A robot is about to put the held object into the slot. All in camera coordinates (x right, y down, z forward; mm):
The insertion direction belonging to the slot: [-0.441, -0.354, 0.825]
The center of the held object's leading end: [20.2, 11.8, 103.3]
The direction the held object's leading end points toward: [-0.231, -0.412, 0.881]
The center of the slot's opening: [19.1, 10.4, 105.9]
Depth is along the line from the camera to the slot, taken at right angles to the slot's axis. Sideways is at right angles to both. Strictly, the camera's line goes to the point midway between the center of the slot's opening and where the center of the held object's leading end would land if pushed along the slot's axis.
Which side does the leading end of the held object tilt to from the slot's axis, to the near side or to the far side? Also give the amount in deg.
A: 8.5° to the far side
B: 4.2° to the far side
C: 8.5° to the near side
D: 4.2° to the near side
A

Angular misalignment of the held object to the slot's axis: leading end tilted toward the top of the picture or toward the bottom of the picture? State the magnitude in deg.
9.8° up

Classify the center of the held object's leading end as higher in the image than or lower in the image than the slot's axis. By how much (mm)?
0.4 mm lower
